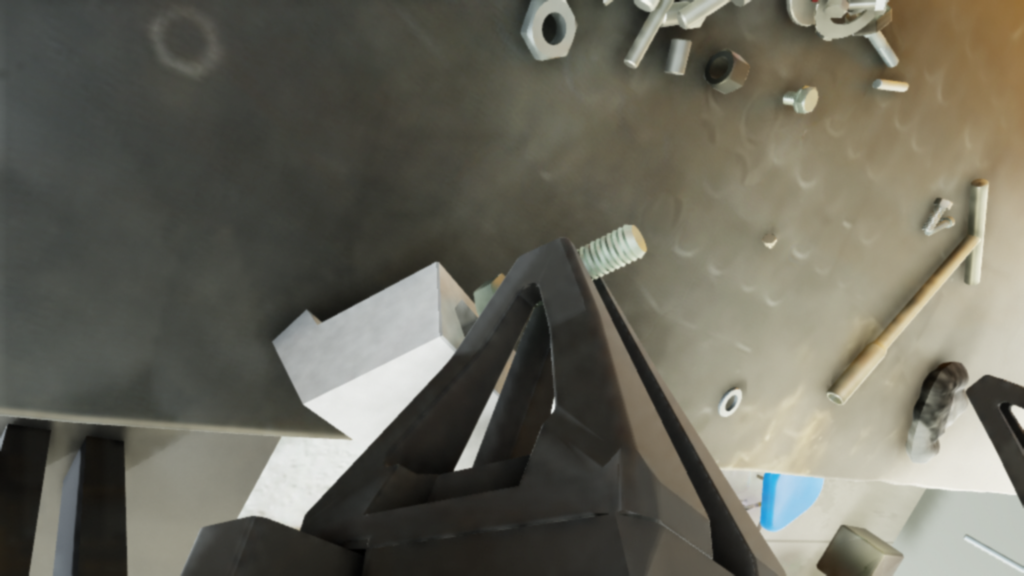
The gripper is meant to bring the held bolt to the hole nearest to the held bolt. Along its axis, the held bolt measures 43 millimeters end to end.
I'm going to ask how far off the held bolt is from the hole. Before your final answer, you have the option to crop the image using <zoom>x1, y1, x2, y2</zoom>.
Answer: <zoom>400, 120, 730, 450</zoom>
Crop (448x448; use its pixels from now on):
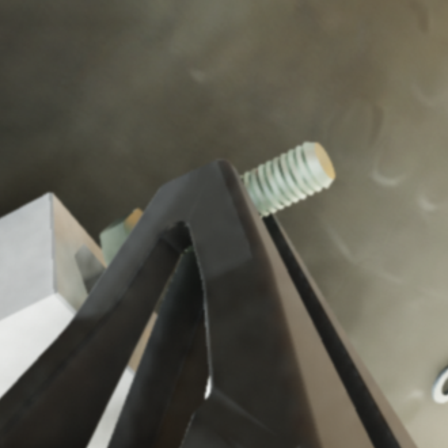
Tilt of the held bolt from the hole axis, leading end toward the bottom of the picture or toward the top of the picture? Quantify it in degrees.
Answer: 0°
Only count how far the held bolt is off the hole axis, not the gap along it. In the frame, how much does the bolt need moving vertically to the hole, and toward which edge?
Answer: 2 mm, toward the bottom edge
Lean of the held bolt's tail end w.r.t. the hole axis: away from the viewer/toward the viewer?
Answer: toward
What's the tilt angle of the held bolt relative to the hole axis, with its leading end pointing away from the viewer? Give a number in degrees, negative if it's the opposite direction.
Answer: 15
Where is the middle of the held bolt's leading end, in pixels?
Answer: [123, 259]
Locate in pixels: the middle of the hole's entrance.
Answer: [98, 282]
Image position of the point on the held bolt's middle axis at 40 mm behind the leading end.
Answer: [308, 168]
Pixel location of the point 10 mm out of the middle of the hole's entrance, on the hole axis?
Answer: [143, 260]
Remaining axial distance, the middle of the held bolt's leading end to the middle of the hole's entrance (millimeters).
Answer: 7 mm
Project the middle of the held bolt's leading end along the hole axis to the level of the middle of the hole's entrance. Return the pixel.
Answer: [94, 273]
